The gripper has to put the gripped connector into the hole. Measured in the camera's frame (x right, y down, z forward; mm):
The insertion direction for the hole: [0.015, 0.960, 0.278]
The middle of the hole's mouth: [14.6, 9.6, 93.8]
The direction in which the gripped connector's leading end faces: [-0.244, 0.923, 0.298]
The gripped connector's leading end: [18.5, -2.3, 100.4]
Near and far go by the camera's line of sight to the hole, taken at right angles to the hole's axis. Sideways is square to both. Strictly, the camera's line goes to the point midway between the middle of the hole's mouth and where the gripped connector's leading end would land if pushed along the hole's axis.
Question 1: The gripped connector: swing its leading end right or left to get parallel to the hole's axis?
right
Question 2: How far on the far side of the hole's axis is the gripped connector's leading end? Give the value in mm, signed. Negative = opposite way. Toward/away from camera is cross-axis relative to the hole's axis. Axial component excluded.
10.1
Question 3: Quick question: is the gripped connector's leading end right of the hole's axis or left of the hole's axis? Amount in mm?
2.3 mm right
